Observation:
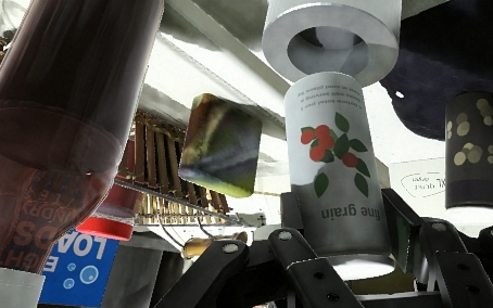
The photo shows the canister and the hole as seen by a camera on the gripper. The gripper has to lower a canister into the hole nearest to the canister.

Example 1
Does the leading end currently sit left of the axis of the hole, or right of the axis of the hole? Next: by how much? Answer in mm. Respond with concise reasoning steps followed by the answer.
Leading end at (322, 95), hole at (327, 55)
Gap along the axis ≈ 25.1 mm
Pushed straight in, it lands at (328, 56)
Its miss has a component of 0.4 px right
Scale that way ≈ 1.83 px/mm
Offset = 0.4 / 1.83 = 0.2 mm
So: 0.2 mm right
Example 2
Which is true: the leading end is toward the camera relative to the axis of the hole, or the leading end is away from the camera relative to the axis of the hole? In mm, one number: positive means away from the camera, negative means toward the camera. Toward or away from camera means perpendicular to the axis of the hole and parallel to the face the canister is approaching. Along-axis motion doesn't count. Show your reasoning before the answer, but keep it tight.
Leading end at (322, 95), hole at (327, 55)
Gap along the axis ≈ 25.1 mm
Pushed straight in, it lands at (328, 56)
Its miss has a component of 0.5 px away from the camera
Scale that way ≈ 1.15 px/mm
Offset = 0.5 / 1.15 = 0.4 mm
So: 0.4
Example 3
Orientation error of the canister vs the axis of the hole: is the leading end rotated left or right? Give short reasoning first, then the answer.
Leading end at (322, 95)
50 mm back along its center line: (332, 183)
If it were straight, that would be at (310, 185)
The difference has a component of 21.1 px right
At about 2.1 px/mm, that's 21.1 / 2.1 = 10.0 mm
Its rear end leans asin(10.0 / 50) = 12° that way, so its leading end points left
So: left
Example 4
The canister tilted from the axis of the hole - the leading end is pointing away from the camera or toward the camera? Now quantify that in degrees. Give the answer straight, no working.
5° away
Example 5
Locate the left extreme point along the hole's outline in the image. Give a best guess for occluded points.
(286, 50)
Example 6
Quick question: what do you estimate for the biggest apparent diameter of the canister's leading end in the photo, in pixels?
77
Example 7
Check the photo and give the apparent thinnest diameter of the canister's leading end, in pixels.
46
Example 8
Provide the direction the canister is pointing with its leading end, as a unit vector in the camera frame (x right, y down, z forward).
[-0.05, -0.91, 0.41]
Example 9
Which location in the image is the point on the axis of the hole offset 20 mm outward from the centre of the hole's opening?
(323, 86)
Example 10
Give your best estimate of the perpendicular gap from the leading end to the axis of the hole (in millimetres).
0.5
